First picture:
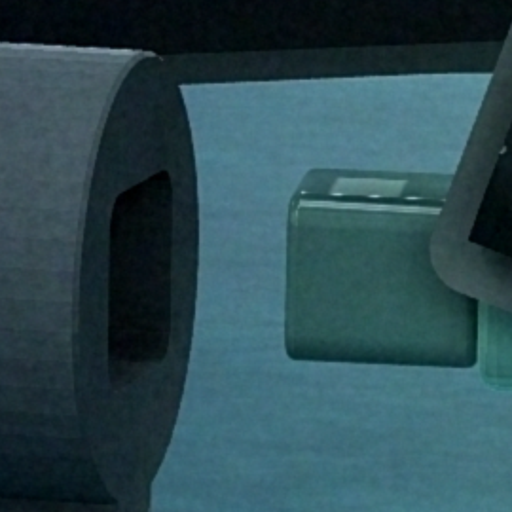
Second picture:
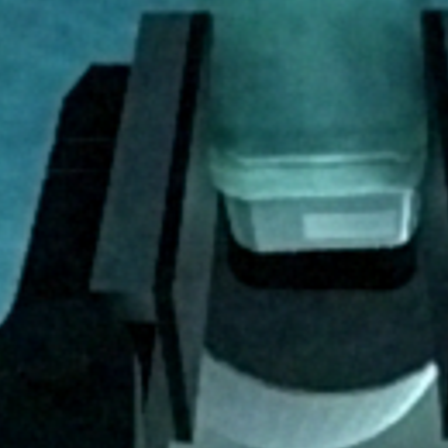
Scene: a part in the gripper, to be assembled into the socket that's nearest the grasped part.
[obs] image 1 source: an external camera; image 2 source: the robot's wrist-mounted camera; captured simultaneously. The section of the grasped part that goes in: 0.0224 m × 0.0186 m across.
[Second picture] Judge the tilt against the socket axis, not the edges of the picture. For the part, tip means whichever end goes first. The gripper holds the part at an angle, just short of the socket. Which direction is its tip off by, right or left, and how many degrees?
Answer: Right, 8 degrees
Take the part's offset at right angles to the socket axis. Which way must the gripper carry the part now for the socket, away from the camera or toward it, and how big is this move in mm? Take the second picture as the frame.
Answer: Away from the camera, 3 mm.
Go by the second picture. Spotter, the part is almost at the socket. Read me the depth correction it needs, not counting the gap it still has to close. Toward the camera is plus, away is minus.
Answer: -3 mm
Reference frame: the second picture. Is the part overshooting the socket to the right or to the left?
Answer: left
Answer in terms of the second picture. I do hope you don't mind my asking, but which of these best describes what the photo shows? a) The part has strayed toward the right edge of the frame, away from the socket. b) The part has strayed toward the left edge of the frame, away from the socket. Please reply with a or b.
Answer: b
